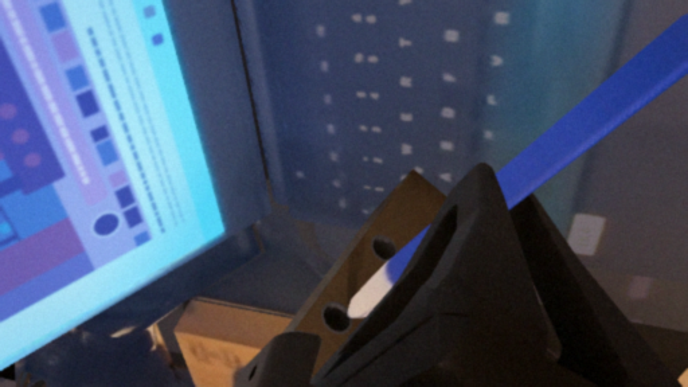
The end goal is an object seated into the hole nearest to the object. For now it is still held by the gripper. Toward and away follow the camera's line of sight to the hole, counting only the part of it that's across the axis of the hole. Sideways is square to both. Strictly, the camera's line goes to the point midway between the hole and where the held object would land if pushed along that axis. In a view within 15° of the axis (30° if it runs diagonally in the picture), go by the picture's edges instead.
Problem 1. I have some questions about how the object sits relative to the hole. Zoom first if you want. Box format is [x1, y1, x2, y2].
[270, 247, 410, 387]
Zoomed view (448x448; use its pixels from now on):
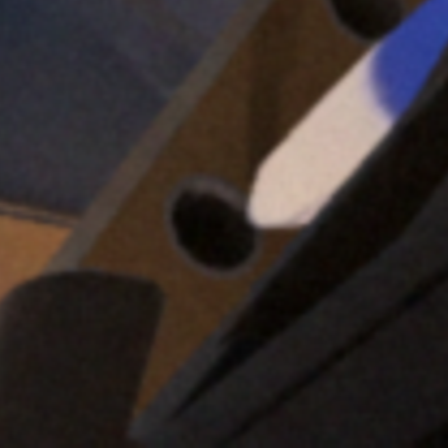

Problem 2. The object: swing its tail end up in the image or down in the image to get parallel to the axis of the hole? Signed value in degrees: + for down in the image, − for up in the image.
-2

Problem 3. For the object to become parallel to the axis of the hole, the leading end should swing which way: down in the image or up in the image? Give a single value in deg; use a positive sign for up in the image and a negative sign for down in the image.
-2

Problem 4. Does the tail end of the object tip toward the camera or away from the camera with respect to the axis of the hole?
Toward

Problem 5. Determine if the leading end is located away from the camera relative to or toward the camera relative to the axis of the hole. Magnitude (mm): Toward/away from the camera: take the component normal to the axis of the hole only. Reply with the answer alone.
Away, 4.4 mm

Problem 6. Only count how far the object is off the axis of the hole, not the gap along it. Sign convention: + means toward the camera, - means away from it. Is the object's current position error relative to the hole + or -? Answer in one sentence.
The error is -.

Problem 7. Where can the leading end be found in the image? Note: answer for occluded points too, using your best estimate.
(257, 215)

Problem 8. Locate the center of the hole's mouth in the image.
(214, 225)

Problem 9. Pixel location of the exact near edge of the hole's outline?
(185, 252)

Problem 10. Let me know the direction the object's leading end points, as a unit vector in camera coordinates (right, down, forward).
[-0.45, 0.51, 0.73]

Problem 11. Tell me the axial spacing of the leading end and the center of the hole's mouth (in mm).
1.4 mm

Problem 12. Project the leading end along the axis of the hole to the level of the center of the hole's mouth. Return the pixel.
(252, 220)
